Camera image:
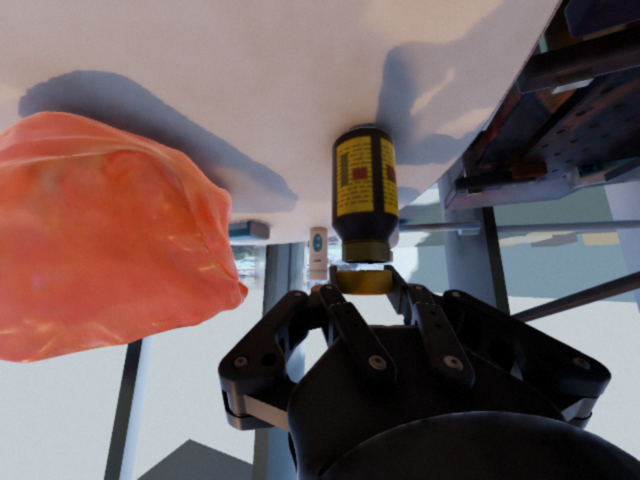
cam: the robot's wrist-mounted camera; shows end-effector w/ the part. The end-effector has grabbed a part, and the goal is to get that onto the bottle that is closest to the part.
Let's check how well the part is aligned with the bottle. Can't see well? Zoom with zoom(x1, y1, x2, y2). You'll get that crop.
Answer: zoom(300, 240, 410, 350)
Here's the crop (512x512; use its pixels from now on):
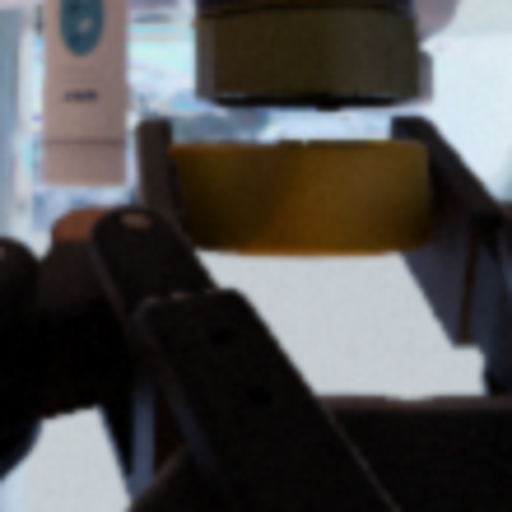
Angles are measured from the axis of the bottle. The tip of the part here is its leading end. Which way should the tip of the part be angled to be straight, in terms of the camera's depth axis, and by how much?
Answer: Away from the camera, 3°
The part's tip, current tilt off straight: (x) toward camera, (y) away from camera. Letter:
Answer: x
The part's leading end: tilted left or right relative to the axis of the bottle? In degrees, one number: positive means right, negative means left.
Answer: 0
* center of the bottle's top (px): (305,103)
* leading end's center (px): (291,140)
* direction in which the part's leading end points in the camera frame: [0.00, -0.99, 0.14]
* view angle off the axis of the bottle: 85 deg
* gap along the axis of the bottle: 6.0 mm
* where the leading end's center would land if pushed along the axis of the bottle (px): (290,103)
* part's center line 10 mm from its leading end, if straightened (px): (293,202)
